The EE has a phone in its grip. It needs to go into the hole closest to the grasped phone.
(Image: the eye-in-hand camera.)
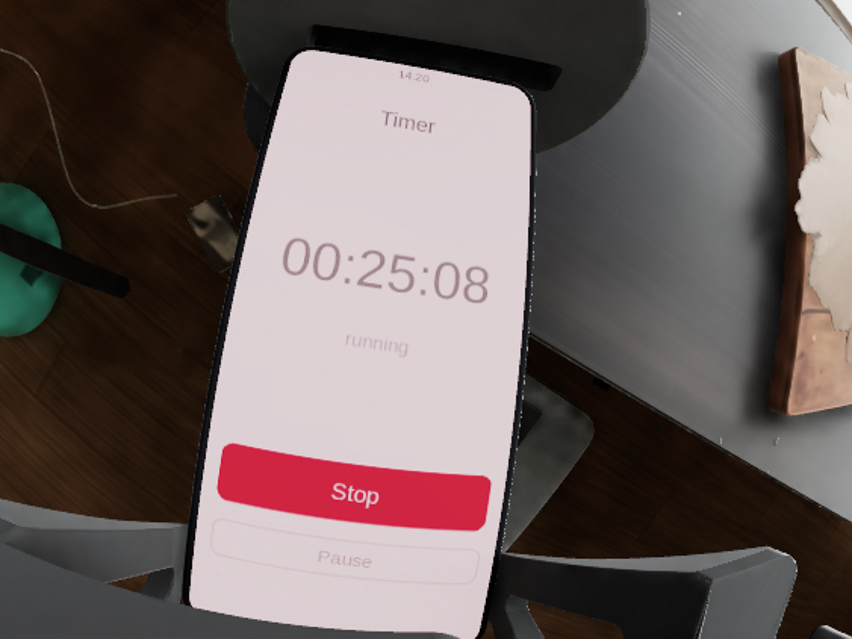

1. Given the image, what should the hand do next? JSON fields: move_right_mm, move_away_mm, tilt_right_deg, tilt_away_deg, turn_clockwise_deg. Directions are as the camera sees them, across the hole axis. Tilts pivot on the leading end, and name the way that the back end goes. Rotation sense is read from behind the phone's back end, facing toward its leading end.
{"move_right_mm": 6.7, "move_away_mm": -1.6, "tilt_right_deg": 3, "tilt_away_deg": -7, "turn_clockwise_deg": 0}
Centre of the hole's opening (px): [436, 57]
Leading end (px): [413, 68]
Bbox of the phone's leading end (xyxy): [302, 41, 524, 97]
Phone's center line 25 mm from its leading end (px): [403, 140]
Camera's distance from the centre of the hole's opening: 15.3 cm
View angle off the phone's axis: 54 degrees
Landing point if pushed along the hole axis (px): [414, 59]
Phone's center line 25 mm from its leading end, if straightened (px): [408, 135]
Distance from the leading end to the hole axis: 6.9 mm
